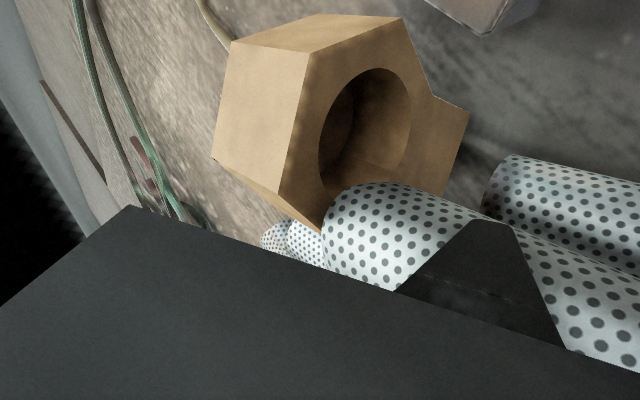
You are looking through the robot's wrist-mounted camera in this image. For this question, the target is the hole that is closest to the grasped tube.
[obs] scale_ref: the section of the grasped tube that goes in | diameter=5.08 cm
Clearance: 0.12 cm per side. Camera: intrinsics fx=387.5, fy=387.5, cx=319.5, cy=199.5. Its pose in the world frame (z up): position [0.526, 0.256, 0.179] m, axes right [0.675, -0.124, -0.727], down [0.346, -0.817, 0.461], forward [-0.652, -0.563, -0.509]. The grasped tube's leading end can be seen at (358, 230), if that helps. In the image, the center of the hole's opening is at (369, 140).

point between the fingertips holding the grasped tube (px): (487, 288)
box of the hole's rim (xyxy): [318, 67, 410, 204]
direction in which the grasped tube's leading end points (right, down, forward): [-0.67, -0.36, 0.65]
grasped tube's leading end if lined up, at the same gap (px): (375, 142)
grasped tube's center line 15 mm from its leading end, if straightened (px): (386, 245)
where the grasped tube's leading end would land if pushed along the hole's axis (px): (353, 227)

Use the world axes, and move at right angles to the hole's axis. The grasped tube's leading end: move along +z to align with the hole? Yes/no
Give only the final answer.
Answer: no

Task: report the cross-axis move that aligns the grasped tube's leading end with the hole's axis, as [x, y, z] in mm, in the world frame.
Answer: [0.0, 35.2, -12.9]

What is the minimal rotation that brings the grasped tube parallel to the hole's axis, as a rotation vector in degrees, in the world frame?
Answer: [0, 1, 1]

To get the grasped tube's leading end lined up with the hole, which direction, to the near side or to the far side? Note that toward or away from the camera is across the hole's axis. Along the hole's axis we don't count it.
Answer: near side

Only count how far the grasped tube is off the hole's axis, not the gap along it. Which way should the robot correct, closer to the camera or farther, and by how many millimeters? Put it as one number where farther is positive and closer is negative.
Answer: -14.0 mm
